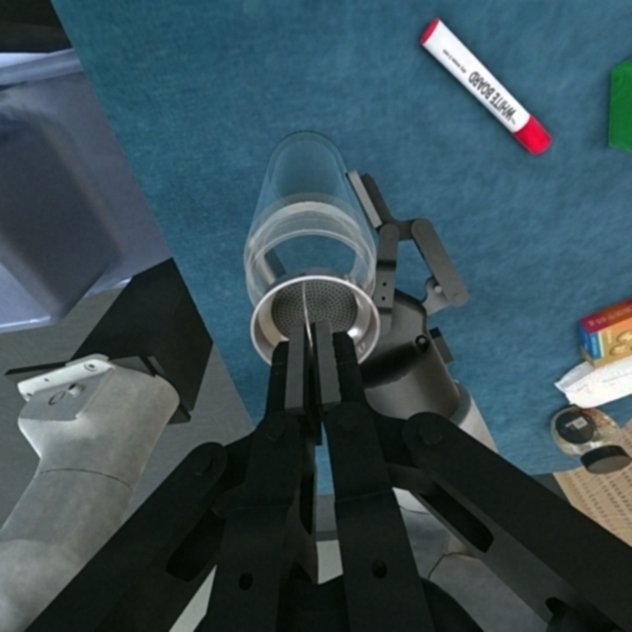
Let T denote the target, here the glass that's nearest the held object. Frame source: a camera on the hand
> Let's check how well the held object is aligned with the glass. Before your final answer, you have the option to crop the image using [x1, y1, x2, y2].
[190, 150, 440, 400]
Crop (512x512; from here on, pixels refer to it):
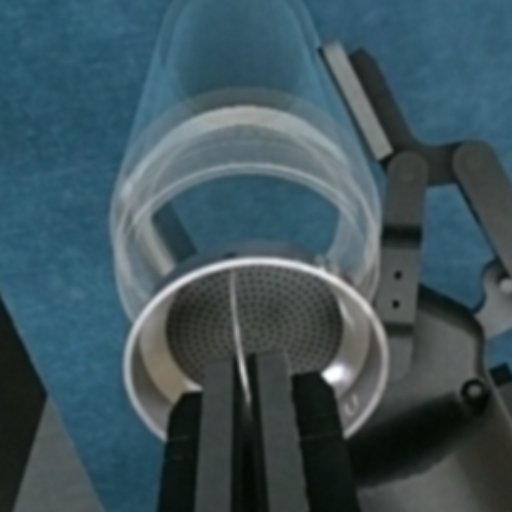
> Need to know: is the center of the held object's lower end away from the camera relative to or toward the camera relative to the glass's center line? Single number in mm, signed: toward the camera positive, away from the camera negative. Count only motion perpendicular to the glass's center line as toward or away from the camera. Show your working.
Leading end at [254, 332], glass at [248, 284]
Gap along the axis ≈ 18.7 mm
Pushed straight in, it lands at [251, 282]
Its miss has a component of 2.1 px toward the camera
Scale that way ≈ 3.52 px/mm
Offset = 2.1 / 3.52 = 0.6 mm
So: +0.6
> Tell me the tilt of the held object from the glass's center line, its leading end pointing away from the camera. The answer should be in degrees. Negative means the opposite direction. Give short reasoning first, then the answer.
If it were straight, the held object would be seen about 39° from end-on
It's seen about 35° from end-on
Its back end leans 39 - 35 = 4° toward the camera, so its leading end points away from the camera
So: +4
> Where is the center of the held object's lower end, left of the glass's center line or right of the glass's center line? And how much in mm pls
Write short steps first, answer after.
Leading end at [254, 332], glass at [248, 284]
Gap along the axis ≈ 18.7 mm
Pushed straight in, it lands at [251, 282]
Its miss has a component of 3.6 px right
Scale that way ≈ 4.27 px/mm
Offset = 3.6 / 4.27 = 0.8 mm
So: 0.8 mm right
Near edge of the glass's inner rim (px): [242, 173]
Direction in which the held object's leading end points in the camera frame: [-0.04, -0.58, 0.82]
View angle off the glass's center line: 35°
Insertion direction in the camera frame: [-0.04, -0.64, 0.77]
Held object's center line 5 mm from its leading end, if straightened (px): [255, 348]
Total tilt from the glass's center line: 5°
